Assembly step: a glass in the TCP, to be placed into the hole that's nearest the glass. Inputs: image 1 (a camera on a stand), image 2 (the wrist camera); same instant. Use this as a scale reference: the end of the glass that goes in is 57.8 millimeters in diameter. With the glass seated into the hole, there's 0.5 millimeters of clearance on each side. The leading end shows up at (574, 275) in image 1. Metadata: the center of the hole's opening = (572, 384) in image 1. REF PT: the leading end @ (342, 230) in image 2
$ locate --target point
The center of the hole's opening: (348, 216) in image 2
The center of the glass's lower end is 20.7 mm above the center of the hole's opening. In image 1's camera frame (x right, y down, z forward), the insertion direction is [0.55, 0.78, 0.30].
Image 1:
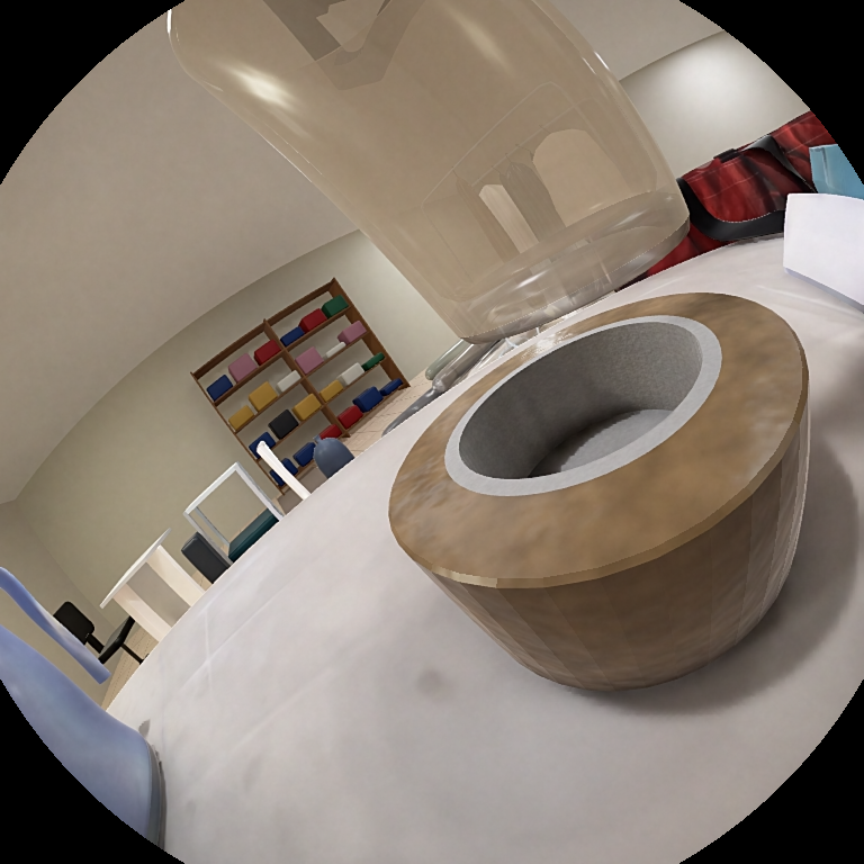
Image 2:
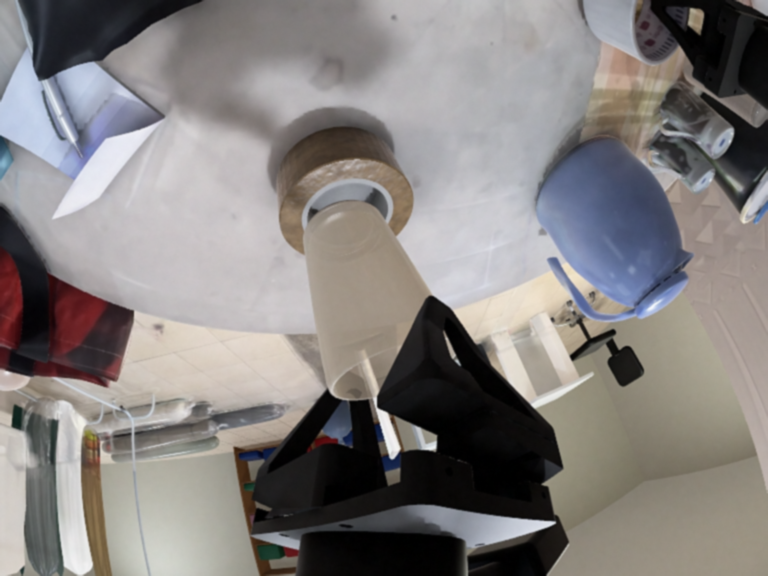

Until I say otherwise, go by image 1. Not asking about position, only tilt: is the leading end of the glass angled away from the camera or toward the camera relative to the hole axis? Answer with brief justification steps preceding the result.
If it were straight, the glass would be seen about 83° from end-on
It's seen about 80° from end-on
Its rear end leans 83 - 80 = 3° toward the camera, so its leading end points away from the camera
Answer: away
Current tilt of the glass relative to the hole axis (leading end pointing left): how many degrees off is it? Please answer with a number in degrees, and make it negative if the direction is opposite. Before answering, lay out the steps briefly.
Leading end at (574, 275)
50 mm back along its center line: (425, 85)
If it were straight, that would be at (435, 85)
The difference has a component of 8.2 px left
At about 4.74 px/mm, that's 8.2 / 4.74 = 1.7 mm
Its rear end leans asin(1.7 / 50) = 2° that way, so its leading end points right
Answer: -2
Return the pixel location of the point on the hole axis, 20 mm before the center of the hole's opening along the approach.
(529, 303)
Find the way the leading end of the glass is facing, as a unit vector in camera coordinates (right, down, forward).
[0.59, 0.74, 0.33]
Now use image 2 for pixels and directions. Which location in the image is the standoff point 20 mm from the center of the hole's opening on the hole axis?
(354, 236)
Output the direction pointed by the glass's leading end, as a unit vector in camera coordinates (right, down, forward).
[-0.33, -0.78, 0.53]
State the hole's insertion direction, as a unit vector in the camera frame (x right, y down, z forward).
[-0.27, -0.80, 0.54]
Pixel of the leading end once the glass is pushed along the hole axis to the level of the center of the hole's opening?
(337, 209)
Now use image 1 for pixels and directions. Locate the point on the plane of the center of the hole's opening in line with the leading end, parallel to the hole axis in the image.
(616, 363)
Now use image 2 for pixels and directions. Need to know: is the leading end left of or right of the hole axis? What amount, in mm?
6.1 mm left
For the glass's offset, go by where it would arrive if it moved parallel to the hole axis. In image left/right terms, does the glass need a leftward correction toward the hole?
No
